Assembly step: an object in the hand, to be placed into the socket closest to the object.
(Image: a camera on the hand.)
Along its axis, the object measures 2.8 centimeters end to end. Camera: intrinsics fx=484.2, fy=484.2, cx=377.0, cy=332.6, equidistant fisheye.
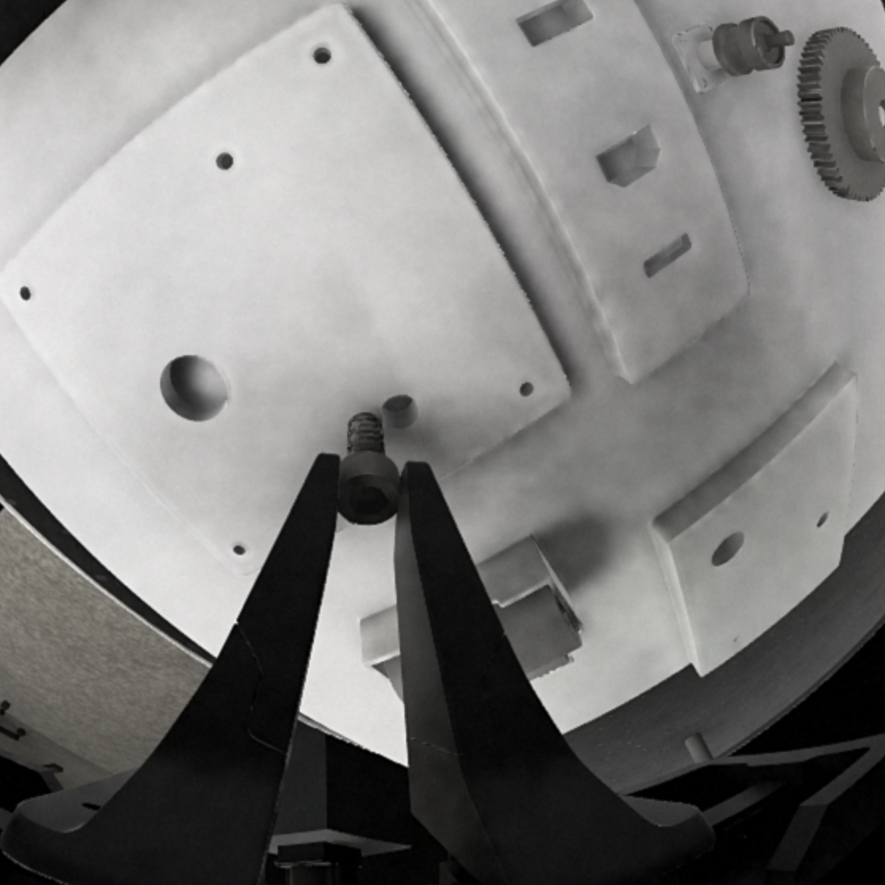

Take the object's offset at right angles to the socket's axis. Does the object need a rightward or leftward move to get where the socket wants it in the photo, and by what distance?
Rightward, 9 mm
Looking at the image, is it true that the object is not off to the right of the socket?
Yes
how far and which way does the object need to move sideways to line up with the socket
9 mm right
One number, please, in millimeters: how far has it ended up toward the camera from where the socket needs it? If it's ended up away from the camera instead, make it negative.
-1 mm
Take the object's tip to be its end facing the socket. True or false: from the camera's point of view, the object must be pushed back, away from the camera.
False
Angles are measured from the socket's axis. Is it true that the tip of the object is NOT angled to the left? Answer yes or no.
yes
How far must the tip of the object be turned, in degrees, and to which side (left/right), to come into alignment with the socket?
2 degrees, left
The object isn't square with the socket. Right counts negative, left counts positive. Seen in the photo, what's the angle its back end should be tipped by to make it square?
-2°
